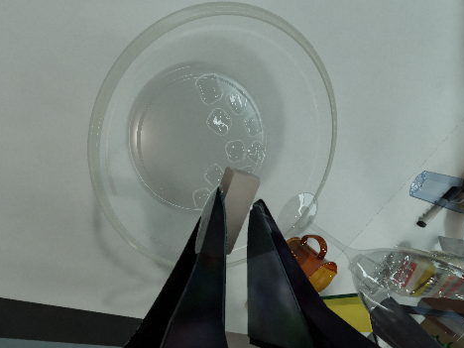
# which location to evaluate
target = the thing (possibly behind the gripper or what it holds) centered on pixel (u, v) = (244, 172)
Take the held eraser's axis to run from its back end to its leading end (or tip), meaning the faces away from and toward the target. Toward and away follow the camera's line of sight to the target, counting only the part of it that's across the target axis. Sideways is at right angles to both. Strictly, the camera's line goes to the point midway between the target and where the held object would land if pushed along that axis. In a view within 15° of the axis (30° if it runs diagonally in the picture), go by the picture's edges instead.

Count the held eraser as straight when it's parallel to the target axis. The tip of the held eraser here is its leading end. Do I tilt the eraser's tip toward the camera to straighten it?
Yes.
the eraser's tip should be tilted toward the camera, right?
yes
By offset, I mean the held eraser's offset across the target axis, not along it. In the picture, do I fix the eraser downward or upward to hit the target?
Fix it upward in the picture.
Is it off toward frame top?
No
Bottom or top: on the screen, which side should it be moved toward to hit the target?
top
